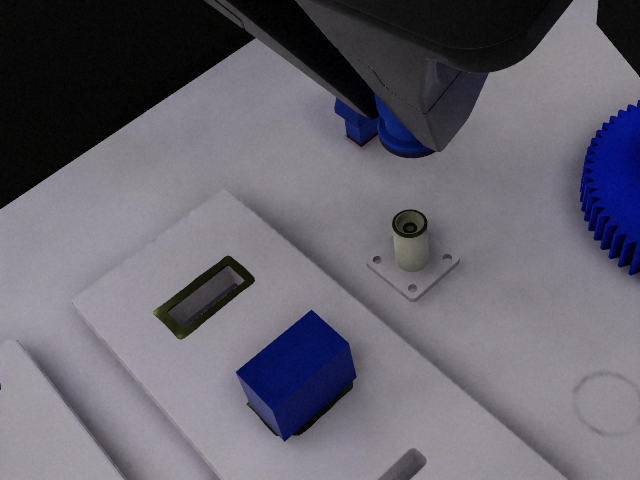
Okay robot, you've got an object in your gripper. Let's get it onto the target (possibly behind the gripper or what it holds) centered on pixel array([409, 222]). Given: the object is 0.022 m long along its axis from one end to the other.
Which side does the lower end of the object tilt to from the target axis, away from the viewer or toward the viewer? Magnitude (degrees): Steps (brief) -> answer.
If it were straight, the object would be seen about 44° from end-on
It's seen about 42° from end-on
Its top leans 44 - 42 = 2° toward the viewer, so its lower end points away from the viewer
So: 2° away
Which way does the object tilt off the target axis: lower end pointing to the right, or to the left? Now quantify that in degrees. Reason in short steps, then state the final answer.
Lower end at x=413, y=133
10 mm back along its center line: x=410, y=100
If it were straight, that would be at x=411, y=98
The difference has a component of 1.4 px to the left
At about 5.1 px/mm, that's 1.4 / 5.1 = 0.3 mm
Its top leans asin(0.3 / 10) = 2° that way, so its lower end points to the right
So: 2° right
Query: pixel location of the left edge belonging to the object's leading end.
x=378, y=137
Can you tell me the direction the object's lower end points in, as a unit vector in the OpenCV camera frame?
[0.16, 0.56, 0.81]
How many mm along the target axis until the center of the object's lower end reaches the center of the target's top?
30.4 mm
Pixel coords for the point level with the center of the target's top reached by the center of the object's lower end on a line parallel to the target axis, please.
x=419, y=223
